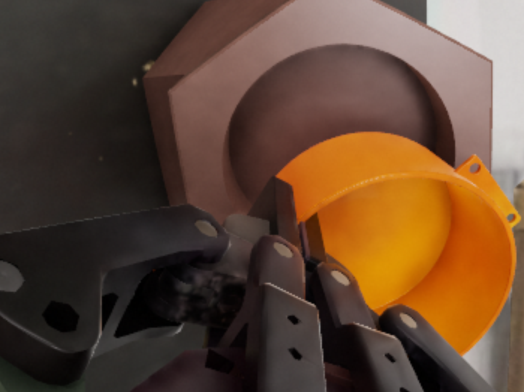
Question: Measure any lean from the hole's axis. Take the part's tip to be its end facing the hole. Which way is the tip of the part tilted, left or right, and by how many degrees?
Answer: Left, 5.7 degrees
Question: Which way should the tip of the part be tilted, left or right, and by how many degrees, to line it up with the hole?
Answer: Right, 5.7 degrees
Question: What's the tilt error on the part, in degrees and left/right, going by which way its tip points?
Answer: 5.7° left
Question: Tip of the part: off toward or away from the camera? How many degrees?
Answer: Toward, 6.8°
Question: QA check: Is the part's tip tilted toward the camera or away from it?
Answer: The tip is tilted 6.8° toward the camera.
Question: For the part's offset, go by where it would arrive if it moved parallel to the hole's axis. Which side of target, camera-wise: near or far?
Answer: Far.
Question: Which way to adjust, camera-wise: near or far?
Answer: Near.
